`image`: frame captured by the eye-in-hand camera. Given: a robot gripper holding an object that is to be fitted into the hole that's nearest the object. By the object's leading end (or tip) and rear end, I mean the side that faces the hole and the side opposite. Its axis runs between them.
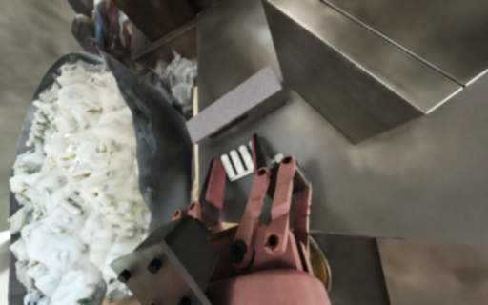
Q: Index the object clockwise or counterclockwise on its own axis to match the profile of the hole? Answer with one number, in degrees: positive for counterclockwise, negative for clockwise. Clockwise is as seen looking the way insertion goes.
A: -1
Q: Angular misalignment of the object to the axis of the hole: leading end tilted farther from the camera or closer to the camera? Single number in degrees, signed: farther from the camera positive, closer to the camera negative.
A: -4
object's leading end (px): (237, 148)
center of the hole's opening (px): (227, 127)
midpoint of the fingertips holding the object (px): (237, 152)
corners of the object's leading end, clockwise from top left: (219, 157), (253, 139), (255, 139), (222, 156)
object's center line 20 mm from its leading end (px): (243, 164)
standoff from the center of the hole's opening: 20.0 mm
